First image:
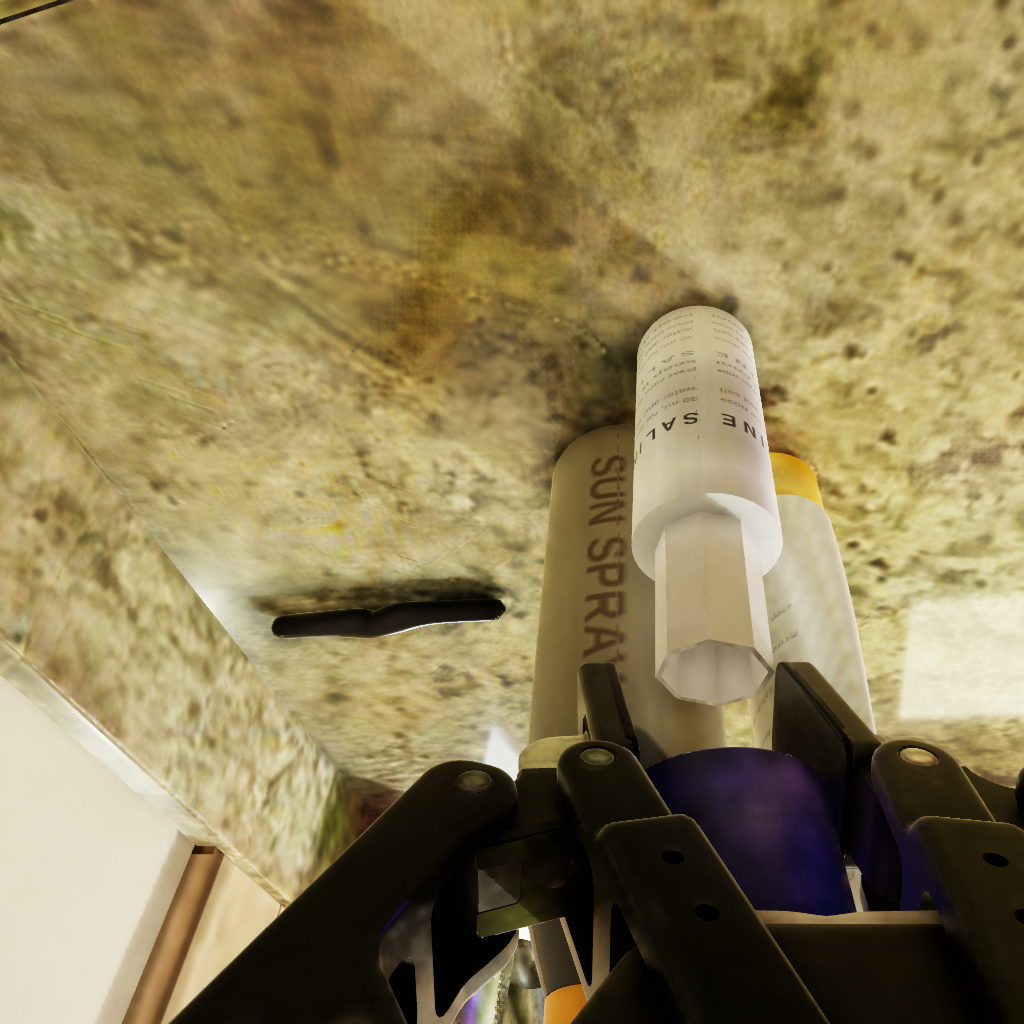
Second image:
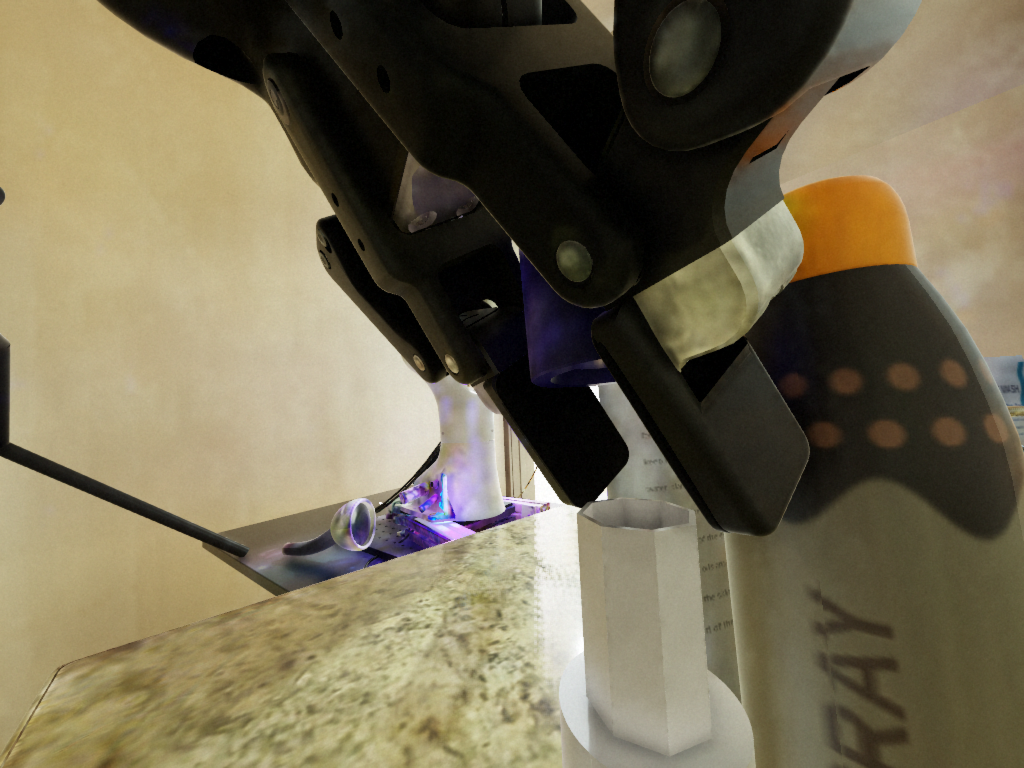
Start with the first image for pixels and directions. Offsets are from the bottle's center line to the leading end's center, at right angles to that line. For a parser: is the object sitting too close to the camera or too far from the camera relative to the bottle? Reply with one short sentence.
It is too close to the camera.
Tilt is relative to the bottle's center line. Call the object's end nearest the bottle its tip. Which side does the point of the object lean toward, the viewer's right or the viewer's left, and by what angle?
The viewer's left, 6°
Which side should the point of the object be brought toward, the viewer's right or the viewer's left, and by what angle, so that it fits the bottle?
The viewer's right, 6°
